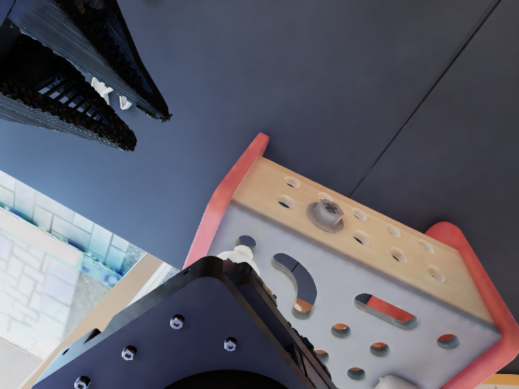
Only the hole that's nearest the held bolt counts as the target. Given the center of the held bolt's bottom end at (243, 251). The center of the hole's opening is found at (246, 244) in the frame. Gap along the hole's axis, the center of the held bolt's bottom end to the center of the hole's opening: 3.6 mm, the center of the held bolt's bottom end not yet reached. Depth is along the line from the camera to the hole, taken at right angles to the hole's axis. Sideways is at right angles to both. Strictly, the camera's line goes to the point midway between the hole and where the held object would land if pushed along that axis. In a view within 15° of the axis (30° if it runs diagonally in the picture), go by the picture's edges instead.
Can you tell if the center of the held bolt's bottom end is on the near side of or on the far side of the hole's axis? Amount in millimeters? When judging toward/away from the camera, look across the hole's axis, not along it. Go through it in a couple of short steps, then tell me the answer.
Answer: Leading end at (243, 251), hole at (246, 244)
Gap along the axis ≈ 3.6 mm
Pushed straight in, it lands at (244, 249)
Its miss has a component of 5.0 px to the far side
Scale that way ≈ 1.08 px/mm
Offset = 5.0 / 1.08 = 4.6 mm
Answer: 4.6 mm to the far side
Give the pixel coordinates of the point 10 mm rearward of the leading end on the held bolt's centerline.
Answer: (239, 259)
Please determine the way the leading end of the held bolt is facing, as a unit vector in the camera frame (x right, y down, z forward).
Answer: [0.20, -0.39, 0.90]
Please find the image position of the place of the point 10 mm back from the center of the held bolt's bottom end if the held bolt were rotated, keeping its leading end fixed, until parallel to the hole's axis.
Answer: (240, 259)
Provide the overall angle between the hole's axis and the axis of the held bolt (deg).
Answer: 1
